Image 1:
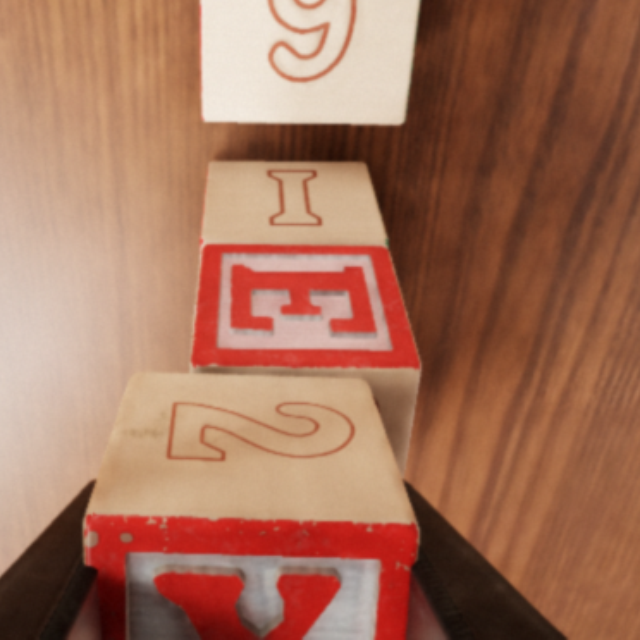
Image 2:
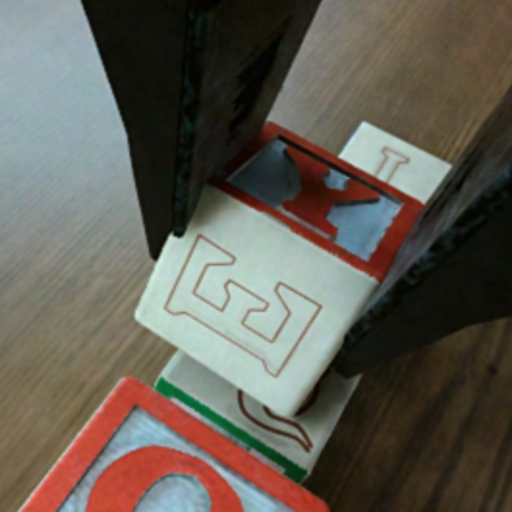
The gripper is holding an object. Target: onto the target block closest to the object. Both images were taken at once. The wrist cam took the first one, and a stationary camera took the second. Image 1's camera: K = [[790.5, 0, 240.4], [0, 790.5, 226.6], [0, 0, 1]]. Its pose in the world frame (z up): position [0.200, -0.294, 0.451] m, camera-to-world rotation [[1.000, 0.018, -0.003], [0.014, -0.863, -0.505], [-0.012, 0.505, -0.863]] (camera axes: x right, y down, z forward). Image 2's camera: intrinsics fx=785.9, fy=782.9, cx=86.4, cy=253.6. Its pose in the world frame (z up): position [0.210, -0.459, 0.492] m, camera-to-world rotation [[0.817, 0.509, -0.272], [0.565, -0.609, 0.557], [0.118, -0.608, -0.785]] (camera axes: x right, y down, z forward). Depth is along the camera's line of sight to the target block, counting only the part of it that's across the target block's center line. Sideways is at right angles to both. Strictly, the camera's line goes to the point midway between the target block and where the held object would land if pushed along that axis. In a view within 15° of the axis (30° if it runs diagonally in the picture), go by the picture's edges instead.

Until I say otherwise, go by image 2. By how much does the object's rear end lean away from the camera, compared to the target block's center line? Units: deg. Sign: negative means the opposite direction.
16
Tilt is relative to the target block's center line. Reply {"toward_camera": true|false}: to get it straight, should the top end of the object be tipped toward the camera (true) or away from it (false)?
{"toward_camera": true}
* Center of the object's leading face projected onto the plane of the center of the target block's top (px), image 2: [234, 339]
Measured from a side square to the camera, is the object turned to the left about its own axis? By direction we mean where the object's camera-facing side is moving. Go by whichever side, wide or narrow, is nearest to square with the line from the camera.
Yes
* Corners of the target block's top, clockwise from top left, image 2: [236, 267], [376, 348], [310, 474], [157, 376]
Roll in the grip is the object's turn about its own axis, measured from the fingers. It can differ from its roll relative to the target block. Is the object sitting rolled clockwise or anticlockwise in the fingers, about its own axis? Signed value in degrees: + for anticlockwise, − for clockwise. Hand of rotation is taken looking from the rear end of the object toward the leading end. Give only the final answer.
-1
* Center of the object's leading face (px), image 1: [245, 479]
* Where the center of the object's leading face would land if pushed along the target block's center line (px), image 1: [245, 452]
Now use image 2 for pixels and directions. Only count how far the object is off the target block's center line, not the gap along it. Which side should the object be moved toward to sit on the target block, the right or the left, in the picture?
right
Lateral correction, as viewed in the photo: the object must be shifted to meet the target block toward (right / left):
Right
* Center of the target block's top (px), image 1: [300, 453]
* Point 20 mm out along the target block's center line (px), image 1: [310, 586]
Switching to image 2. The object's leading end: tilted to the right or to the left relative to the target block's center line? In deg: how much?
Left, 1°
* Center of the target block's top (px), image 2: [270, 361]
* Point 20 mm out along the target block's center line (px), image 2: [308, 298]
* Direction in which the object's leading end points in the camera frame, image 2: [-0.27, 0.75, 0.60]
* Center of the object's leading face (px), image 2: [241, 325]
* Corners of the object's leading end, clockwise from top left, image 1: [128, 369], [370, 376], [354, 582], [129, 575]
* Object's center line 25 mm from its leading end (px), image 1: [246, 620]
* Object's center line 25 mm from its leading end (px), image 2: [303, 215]
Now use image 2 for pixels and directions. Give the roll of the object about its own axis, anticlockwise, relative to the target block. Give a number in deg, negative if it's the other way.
-1
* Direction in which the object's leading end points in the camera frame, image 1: [0.00, -0.25, 0.97]
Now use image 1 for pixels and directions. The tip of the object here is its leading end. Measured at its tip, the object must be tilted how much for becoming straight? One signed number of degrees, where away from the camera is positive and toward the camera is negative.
-16°
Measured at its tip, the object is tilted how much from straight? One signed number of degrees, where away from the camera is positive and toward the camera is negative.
+16°
